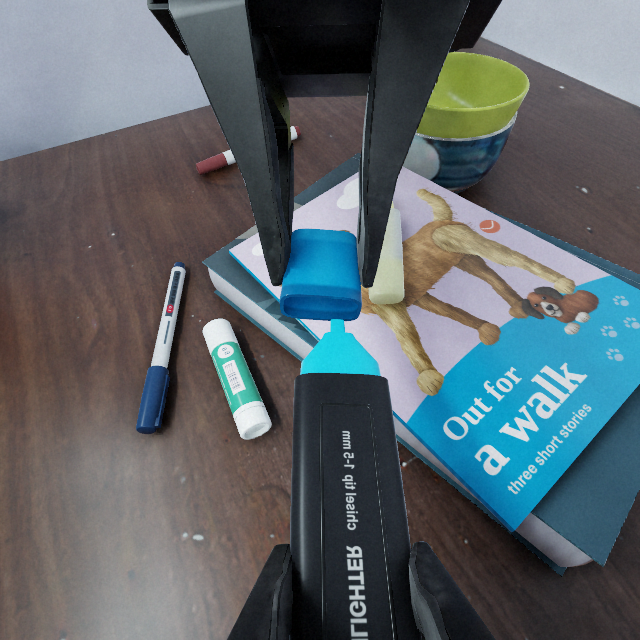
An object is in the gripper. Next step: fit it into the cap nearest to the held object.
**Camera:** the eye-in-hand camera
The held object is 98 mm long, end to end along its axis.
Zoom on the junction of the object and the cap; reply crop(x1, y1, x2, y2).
crop(260, 290, 430, 460)
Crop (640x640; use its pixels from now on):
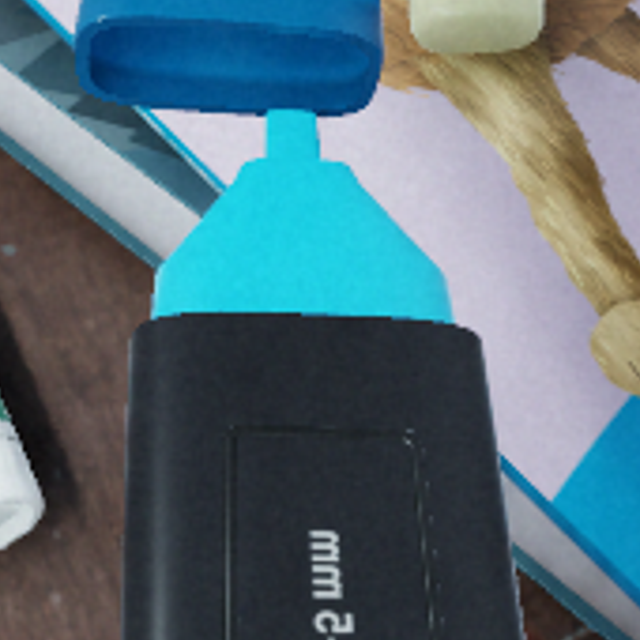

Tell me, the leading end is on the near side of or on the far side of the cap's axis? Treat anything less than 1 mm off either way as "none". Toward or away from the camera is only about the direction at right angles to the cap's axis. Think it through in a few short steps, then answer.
Leading end at [290, 112], cap at [227, 69]
Gap along the axis ≈ 1.9 mm
Pushed straight in, it lands at [290, 95]
Its miss has a component of 23.9 px to the far side
Scale that way ≈ 6.75 px/mm
Offset = 23.9 / 6.75 = 3.5 mm
So: far side

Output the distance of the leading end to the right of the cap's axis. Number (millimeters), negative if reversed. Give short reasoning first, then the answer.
Leading end at [290, 112], cap at [227, 69]
Gap along the axis ≈ 1.9 mm
Pushed straight in, it lands at [290, 95]
Its miss has a component of 63.4 px right
Scale that way ≈ 11.3 px/mm
Offset = 63.4 / 11.3 = 5.6 mm
So: 5.6

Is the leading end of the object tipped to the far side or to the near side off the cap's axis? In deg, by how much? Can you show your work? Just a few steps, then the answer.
If it were straight, the object would be seen about 54° from end-on
It's seen about 49° from end-on
Its rear end leans 54 - 49 = 5° to the near side, so its leading end points to the far side
So: 5° to the far side

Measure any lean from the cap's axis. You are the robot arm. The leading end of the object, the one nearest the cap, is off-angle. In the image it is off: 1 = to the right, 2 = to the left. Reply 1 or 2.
2

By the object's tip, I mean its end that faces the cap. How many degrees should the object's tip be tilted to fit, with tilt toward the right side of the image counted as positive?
3°

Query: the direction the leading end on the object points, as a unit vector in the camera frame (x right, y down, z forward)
[-0.01, -0.76, 0.65]
